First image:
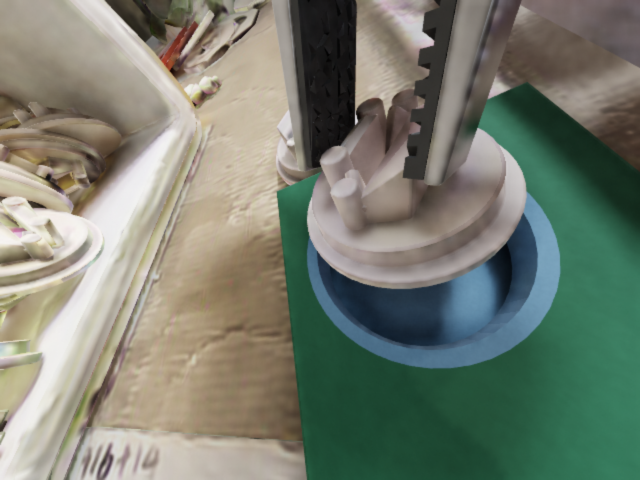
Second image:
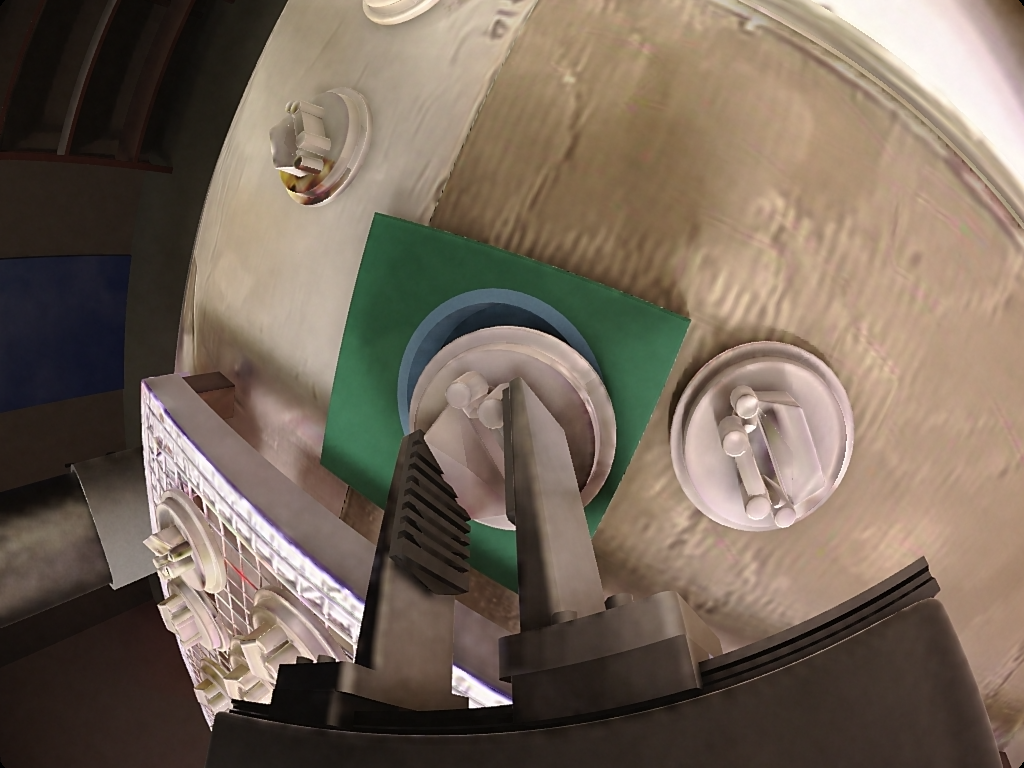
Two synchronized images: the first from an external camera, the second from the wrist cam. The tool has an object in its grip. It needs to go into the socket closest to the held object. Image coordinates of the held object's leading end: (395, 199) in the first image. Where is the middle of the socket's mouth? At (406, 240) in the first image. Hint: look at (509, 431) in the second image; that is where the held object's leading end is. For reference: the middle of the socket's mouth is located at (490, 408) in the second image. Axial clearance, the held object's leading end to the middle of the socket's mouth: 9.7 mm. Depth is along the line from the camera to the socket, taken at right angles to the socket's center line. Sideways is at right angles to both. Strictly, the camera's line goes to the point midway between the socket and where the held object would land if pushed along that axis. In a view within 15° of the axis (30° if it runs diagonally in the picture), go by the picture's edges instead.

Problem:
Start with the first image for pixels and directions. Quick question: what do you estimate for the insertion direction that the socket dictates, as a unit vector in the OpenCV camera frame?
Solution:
[0.36, 0.37, 0.85]
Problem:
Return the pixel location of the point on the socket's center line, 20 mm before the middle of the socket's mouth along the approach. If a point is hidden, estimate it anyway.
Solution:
(406, 215)
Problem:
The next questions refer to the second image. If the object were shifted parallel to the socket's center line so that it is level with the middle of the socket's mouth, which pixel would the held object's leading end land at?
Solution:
(521, 425)
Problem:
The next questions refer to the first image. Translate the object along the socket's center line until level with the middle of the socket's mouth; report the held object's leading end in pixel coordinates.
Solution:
(396, 212)
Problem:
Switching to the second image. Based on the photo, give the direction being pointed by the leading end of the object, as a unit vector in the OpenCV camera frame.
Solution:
[0.24, -0.20, 0.95]
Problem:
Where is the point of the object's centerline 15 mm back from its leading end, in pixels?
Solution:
(497, 447)
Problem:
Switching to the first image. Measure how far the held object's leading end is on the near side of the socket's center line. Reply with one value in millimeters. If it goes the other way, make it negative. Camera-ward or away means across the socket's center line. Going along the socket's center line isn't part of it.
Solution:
-12.2
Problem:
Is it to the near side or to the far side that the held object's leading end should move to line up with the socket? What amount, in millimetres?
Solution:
12.2 mm to the near side
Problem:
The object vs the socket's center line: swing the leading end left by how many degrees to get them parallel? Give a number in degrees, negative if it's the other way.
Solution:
4.1
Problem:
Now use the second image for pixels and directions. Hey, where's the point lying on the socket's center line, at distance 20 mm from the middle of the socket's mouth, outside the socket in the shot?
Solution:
(461, 420)
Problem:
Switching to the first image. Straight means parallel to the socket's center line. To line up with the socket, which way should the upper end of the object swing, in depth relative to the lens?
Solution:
Toward the lens
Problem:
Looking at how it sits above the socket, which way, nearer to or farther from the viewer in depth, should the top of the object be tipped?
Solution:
Toward the viewer
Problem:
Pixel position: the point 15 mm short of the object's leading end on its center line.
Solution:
(389, 167)
